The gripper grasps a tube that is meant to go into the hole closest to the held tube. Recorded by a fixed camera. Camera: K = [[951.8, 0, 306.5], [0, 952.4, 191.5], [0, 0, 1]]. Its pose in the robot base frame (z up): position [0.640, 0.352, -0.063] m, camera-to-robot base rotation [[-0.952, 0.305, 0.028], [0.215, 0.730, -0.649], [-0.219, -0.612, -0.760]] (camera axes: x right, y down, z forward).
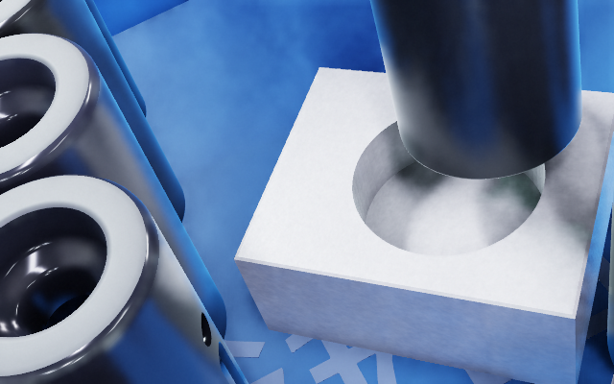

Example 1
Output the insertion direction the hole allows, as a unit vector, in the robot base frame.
[0.00, 0.00, -1.00]
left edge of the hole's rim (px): (352,189)

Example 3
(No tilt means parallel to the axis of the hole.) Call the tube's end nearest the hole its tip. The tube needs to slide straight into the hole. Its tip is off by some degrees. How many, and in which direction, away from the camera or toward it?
7 degrees, toward the camera.

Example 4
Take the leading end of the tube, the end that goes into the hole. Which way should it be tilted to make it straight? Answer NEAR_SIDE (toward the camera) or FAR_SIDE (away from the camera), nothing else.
FAR_SIDE

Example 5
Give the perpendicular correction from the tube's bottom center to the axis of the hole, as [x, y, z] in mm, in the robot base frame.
[16.8, 9.0, 0.0]

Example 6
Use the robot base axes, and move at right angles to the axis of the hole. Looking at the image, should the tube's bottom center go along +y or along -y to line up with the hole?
+y

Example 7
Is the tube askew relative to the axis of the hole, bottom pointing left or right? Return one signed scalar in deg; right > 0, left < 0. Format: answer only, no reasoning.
1

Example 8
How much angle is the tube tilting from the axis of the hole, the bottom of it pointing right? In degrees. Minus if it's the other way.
1

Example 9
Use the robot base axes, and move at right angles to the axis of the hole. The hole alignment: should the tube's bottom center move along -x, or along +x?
+x

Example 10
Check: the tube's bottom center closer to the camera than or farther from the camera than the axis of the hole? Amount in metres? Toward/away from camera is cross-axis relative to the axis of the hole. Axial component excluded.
farther, 0.012 m

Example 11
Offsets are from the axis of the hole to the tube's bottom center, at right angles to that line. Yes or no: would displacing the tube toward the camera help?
Yes
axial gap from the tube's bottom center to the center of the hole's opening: 0.008 m
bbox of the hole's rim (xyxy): [352, 105, 544, 255]
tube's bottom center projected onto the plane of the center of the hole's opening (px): (491,137)
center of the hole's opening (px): (446,176)
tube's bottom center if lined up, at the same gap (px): (443,157)
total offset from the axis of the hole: 0.019 m
